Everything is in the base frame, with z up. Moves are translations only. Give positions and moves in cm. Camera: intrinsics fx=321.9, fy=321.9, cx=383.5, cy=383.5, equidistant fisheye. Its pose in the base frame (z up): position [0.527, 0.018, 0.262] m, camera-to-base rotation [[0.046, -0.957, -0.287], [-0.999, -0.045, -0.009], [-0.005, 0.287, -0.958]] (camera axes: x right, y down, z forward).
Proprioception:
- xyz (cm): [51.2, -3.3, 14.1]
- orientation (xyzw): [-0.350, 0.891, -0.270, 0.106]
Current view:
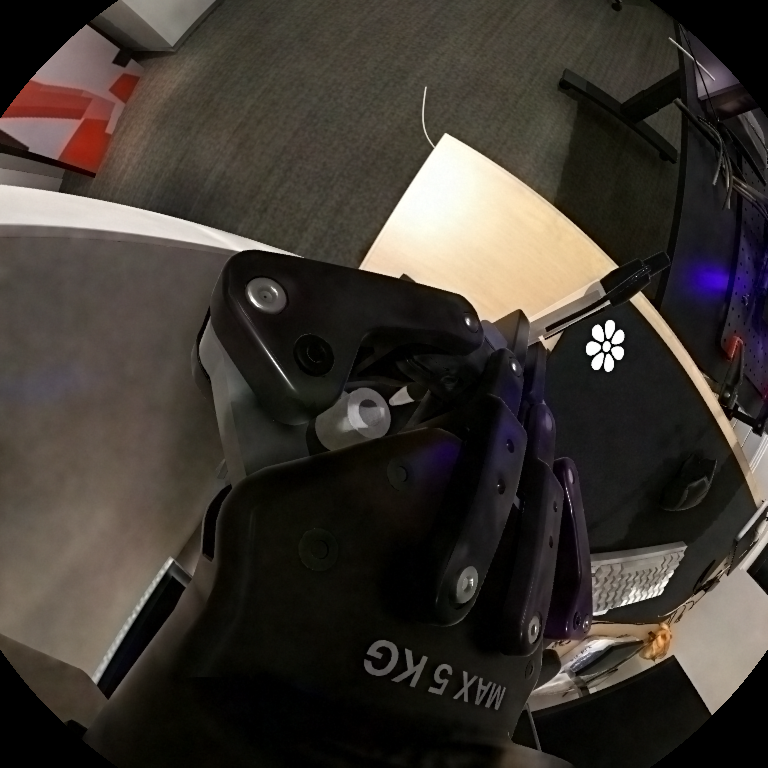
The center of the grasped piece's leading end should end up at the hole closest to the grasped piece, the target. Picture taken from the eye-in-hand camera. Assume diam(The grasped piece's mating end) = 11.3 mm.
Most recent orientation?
[-0.350, 0.891, -0.270, 0.106]
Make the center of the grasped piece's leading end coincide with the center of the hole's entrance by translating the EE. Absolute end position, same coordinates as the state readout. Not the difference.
[49.9, -2.1, 12.5]
